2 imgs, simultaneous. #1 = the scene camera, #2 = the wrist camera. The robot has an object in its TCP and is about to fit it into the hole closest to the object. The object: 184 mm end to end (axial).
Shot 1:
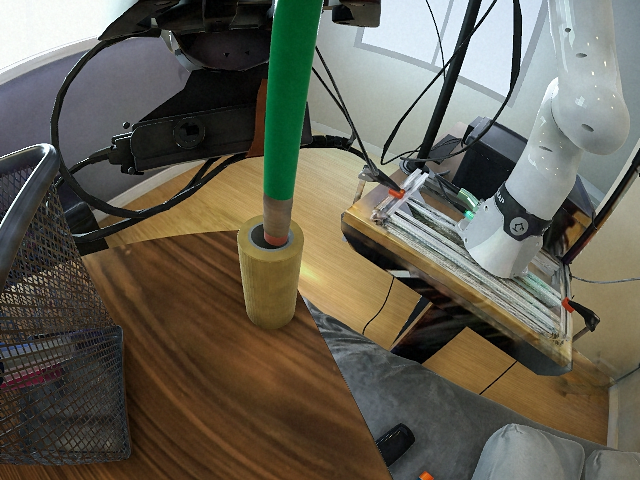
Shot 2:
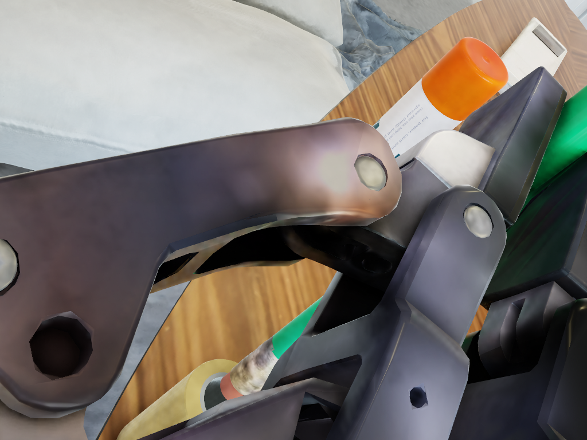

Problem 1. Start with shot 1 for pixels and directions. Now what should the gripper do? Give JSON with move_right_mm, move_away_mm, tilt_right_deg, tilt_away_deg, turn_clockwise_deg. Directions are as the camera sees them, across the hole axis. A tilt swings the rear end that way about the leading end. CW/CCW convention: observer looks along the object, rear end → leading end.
{"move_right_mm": -2.0, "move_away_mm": 2.7, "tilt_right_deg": -1, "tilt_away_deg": 8, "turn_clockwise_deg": 0}
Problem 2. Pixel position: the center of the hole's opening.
[270, 235]
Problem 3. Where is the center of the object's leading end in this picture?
[275, 238]
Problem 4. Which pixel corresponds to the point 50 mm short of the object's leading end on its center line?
[286, 121]
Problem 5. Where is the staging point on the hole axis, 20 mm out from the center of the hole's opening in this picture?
[271, 193]
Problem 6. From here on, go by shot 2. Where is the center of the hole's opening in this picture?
[228, 403]
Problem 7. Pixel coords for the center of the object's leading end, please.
[231, 390]
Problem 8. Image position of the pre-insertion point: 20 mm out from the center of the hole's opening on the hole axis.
[264, 378]
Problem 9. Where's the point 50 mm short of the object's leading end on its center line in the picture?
[344, 300]
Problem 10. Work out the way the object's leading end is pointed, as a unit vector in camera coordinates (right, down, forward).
[-0.60, 0.57, 0.56]
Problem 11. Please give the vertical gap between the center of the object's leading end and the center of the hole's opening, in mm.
1.1 mm
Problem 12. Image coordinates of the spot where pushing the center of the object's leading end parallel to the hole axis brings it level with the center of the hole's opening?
[229, 392]
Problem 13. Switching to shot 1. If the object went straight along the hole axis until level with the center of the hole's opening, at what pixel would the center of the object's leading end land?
[275, 240]
